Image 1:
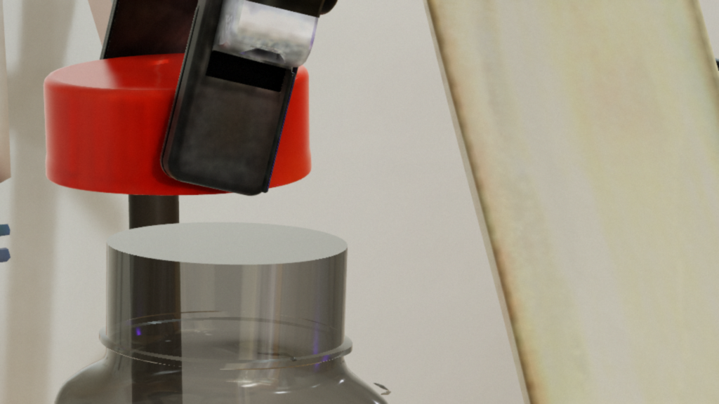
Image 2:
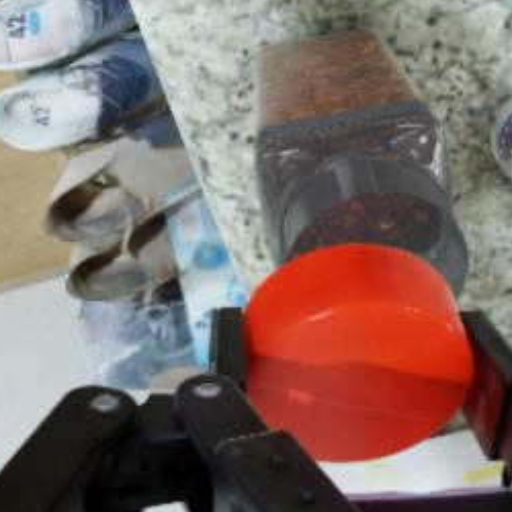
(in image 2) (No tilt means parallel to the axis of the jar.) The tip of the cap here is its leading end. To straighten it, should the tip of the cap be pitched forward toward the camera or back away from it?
The tip should be pitched back away from the camera.

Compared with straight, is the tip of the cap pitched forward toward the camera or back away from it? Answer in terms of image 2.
The tip is pitched forward toward the camera.

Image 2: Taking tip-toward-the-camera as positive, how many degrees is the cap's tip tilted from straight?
4 degrees

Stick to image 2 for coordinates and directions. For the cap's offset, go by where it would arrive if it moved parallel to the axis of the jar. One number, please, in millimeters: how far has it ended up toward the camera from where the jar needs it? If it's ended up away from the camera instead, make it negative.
-5.0 mm

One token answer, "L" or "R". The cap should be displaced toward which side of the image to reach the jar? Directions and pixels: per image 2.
R

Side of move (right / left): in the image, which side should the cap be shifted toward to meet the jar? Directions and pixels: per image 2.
Right

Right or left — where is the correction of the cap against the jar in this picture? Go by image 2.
Right
